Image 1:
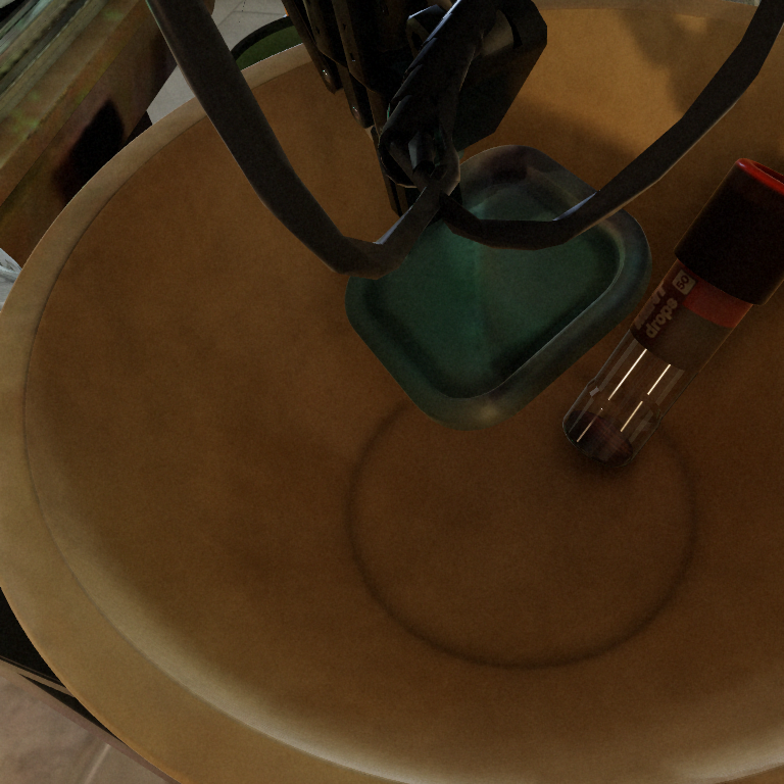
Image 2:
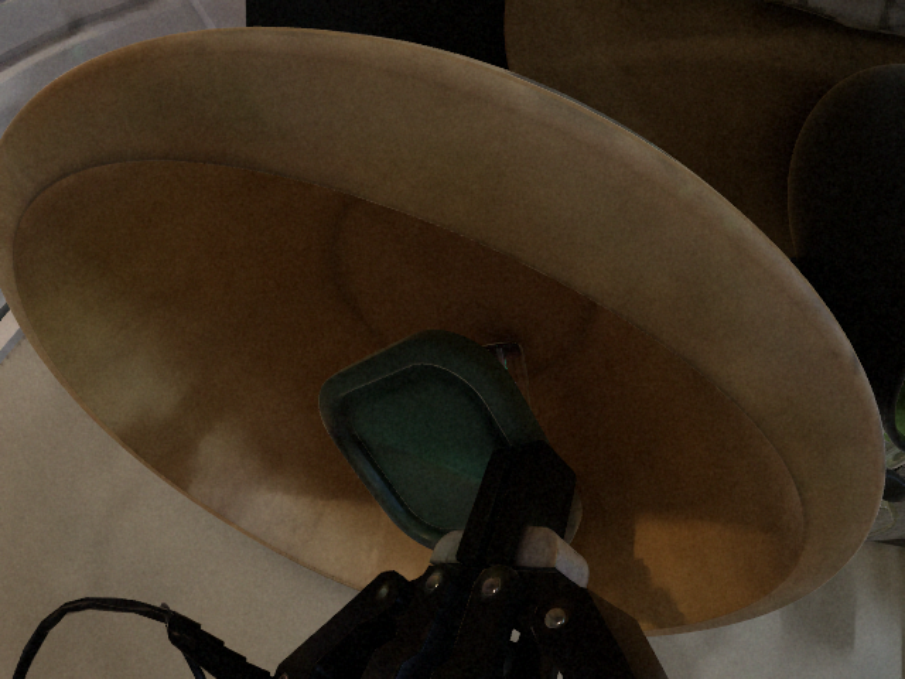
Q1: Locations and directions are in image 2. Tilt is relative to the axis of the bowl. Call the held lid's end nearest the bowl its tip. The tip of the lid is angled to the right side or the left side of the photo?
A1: It is angled to the right side.
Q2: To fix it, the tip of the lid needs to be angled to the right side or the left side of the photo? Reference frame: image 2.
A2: It needs to be angled to the left side.
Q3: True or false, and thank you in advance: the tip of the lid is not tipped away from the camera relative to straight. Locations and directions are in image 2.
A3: False
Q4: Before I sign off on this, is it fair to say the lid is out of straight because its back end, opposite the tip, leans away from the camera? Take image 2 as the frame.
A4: No
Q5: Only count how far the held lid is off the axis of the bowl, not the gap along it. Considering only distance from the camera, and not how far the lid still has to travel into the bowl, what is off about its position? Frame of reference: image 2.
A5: It is too close to the camera
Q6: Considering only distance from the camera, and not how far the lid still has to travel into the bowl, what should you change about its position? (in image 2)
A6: Move it farther from the camera
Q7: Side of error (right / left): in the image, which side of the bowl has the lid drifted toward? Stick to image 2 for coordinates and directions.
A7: Right
